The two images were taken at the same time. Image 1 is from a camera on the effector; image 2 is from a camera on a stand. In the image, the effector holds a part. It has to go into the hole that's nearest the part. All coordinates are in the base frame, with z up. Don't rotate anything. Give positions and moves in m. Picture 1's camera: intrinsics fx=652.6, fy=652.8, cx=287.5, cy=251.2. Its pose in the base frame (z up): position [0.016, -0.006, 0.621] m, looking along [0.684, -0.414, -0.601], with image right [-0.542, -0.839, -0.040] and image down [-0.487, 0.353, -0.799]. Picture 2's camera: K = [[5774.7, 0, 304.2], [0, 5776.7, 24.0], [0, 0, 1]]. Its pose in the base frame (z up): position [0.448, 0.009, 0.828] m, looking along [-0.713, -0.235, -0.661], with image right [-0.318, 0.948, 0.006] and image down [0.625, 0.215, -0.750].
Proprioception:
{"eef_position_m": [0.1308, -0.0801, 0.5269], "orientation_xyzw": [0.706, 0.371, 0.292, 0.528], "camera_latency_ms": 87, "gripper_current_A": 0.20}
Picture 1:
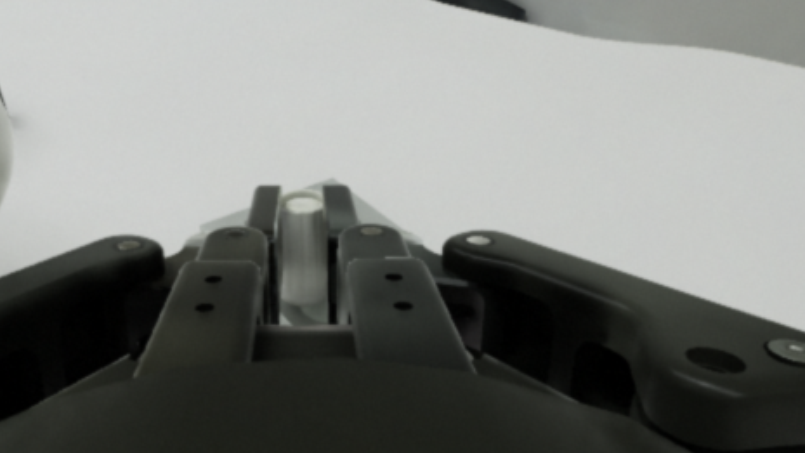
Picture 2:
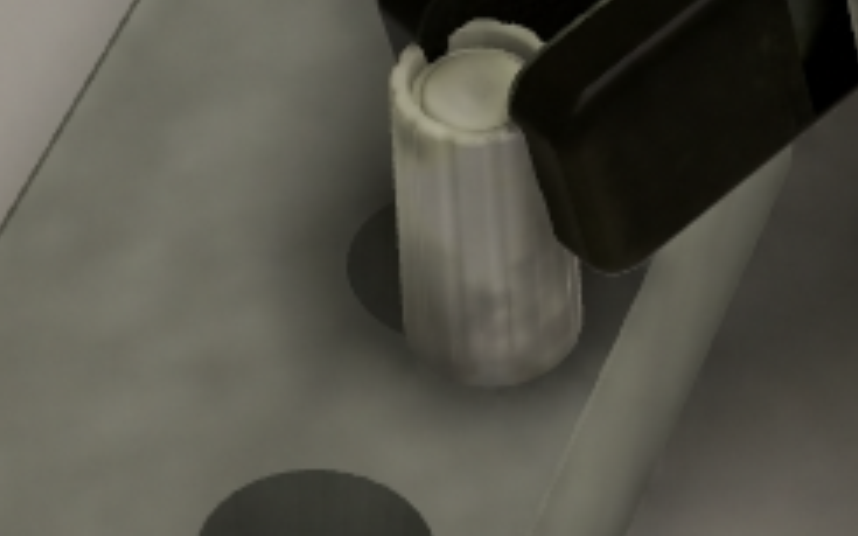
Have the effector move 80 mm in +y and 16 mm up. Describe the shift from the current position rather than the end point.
[0.0000, 0.0800, 0.0160]
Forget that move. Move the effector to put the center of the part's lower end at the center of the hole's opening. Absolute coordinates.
[0.1247, -0.0847, 0.5262]
